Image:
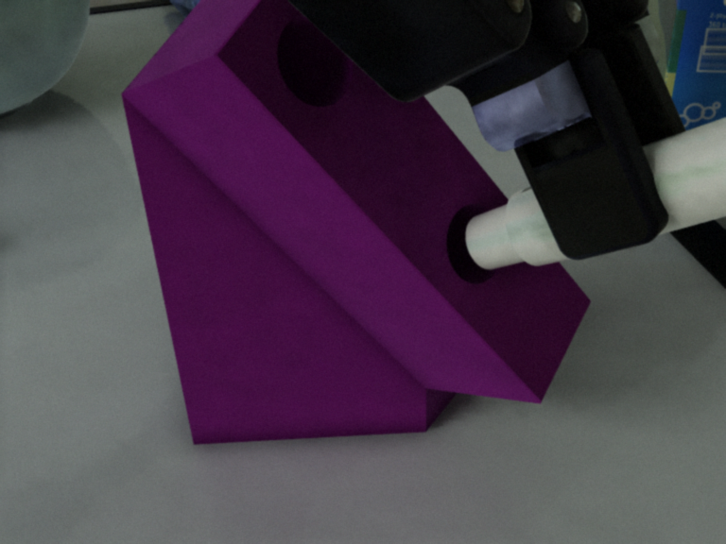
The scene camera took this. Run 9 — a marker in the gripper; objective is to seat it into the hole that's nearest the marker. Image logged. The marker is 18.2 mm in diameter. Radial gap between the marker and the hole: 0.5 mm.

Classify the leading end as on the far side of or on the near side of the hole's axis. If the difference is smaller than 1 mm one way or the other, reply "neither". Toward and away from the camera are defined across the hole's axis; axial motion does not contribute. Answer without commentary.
neither
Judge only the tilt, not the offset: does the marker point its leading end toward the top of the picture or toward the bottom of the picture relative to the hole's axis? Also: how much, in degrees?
down, 11.5°
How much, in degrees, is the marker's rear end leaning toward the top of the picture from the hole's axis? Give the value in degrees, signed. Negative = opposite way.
+11.5
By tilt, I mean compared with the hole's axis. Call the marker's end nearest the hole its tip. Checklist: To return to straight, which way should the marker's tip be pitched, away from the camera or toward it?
The tip should be pitched 6.3° away from the camera.
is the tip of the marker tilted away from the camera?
no
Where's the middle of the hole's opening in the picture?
(475, 243)
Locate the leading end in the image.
(481, 243)
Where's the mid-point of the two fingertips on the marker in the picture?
(635, 223)
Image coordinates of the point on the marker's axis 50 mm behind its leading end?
(676, 182)
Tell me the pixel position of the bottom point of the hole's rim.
(477, 283)
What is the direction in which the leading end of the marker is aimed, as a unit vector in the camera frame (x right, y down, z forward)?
[-0.67, 0.22, 0.71]
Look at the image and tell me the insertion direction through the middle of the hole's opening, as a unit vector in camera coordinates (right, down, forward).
[-0.62, 0.01, 0.79]
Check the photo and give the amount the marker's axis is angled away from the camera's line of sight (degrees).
52.8°
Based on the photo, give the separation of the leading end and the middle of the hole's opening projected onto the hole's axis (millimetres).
2.3 mm
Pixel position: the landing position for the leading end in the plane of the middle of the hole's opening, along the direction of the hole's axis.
(474, 243)
